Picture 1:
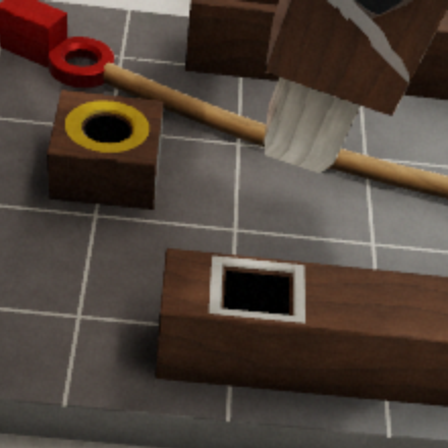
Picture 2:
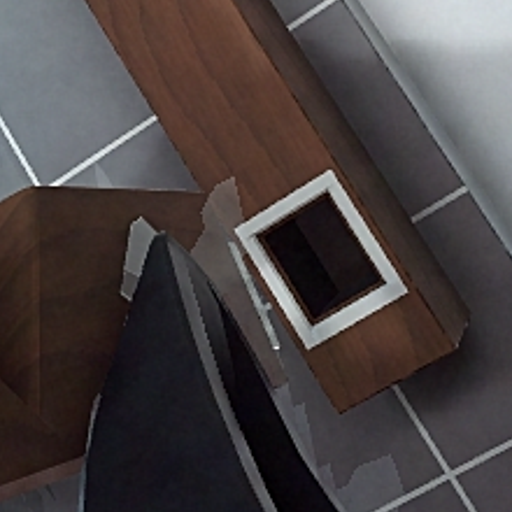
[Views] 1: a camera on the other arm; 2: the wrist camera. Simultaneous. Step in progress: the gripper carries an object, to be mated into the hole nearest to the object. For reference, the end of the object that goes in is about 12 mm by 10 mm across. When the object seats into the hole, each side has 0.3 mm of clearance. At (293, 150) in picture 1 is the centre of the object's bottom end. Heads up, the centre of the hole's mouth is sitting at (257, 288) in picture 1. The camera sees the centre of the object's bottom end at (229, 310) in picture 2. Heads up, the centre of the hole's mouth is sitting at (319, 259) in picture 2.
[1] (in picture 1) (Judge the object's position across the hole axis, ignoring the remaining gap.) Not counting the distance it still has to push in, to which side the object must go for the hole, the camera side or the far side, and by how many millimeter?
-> To the camera side, 3.5 mm.
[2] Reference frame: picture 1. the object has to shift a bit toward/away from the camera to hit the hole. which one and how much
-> toward, 3.5 mm
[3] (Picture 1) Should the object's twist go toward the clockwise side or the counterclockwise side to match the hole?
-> counterclockwise
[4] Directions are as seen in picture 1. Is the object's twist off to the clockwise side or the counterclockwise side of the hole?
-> clockwise
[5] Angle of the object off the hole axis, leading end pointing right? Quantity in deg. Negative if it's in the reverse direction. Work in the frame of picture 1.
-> -10.7
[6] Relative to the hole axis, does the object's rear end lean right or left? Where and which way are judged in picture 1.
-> Right
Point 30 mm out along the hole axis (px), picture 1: (284, 149)
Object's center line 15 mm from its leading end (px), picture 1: (329, 67)
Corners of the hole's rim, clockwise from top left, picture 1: (223, 264), (292, 271), (292, 313), (221, 306)
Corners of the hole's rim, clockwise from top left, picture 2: (256, 236), (327, 193), (384, 283), (311, 326)
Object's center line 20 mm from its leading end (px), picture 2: (153, 324)
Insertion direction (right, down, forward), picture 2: [0.34, 0.00, 0.94]
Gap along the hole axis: 27.7 mm
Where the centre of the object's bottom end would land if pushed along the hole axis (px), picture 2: (290, 258)
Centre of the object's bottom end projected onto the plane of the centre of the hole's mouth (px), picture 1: (268, 277)
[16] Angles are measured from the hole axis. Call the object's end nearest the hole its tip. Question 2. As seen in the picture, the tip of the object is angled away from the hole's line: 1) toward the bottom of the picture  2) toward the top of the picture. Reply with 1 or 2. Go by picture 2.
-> 1
